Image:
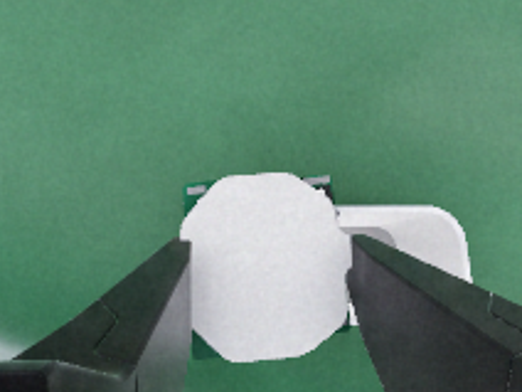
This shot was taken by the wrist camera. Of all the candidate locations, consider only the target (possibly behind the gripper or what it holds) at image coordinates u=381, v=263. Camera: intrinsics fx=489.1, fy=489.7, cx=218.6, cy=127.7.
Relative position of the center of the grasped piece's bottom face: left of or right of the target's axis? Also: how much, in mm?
28 mm left

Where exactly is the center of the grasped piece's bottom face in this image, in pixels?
(264, 260)

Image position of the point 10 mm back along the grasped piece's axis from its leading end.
(270, 261)

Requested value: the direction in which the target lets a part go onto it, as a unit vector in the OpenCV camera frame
[-0.03, 0.27, 0.96]

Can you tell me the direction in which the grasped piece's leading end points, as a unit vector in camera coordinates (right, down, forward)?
[-0.04, 0.25, 0.97]

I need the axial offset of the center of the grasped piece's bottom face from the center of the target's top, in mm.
4

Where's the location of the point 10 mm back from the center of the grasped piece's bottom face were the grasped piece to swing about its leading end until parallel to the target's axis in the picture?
(270, 260)

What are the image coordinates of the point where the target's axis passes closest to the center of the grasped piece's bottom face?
(387, 263)

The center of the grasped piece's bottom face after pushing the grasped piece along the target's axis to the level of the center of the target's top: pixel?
(262, 260)
